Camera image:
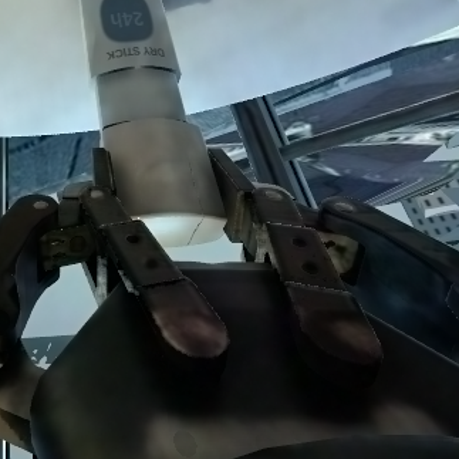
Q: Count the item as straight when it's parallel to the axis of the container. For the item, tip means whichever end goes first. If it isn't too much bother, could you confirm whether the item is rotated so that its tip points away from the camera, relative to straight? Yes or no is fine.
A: Yes
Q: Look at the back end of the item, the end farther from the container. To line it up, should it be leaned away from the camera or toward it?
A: Away
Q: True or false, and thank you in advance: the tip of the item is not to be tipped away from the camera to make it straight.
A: True
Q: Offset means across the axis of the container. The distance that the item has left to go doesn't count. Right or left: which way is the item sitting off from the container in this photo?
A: right
